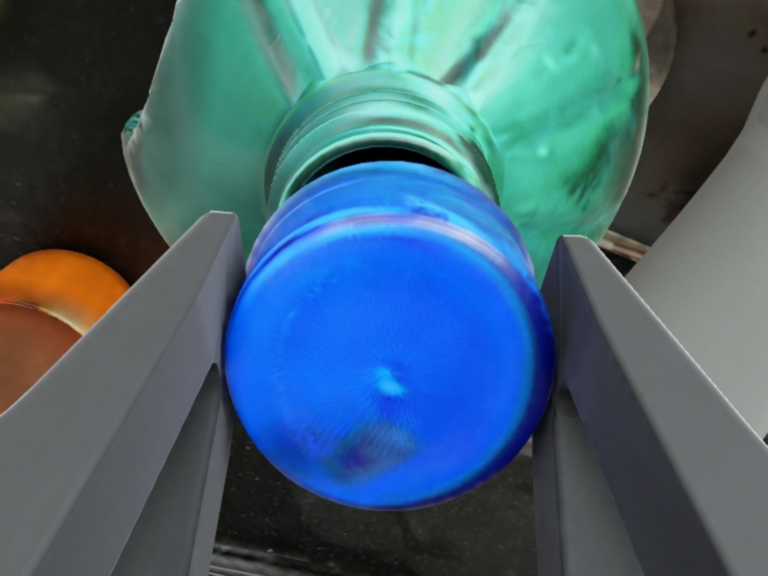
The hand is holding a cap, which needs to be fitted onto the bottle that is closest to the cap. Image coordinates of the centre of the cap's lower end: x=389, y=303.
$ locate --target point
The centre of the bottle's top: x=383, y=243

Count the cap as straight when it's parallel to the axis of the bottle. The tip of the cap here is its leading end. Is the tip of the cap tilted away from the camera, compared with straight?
Yes
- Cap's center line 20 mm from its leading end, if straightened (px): x=390, y=400

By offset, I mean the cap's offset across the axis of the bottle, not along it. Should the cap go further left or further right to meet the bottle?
left

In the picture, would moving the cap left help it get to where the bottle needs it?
Yes

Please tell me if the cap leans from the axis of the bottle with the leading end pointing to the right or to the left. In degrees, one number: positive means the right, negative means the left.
0
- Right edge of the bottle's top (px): x=494, y=241
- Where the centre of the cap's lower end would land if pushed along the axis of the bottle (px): x=388, y=283
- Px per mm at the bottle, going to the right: 8.1

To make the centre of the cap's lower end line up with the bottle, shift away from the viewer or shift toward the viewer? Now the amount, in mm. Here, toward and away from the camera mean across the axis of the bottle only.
Toward, 5.6 mm

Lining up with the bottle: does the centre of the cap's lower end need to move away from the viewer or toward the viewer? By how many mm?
Toward, 5.6 mm
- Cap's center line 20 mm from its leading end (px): x=390, y=372
